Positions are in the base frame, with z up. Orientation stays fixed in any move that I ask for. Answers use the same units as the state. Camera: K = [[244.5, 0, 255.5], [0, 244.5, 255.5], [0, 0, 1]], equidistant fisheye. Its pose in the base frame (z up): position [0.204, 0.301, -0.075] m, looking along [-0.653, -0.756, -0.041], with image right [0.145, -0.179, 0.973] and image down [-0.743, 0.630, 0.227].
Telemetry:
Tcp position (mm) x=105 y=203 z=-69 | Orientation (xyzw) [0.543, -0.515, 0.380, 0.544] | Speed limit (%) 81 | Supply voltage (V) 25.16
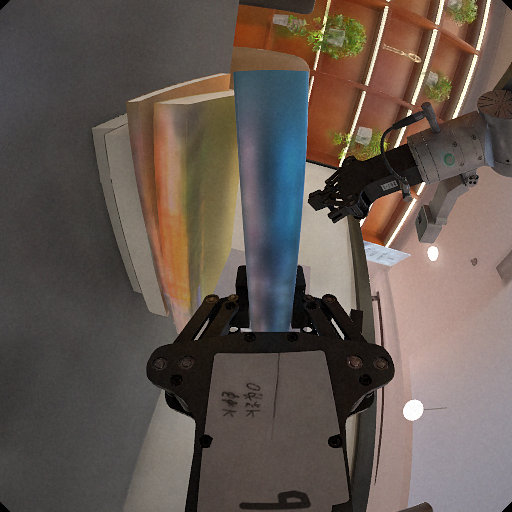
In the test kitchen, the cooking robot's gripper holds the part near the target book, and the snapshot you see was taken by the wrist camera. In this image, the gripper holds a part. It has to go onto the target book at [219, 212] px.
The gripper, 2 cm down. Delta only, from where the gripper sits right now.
x=0 y=0 z=-20
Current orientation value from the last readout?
[0.543, -0.515, 0.380, 0.544]
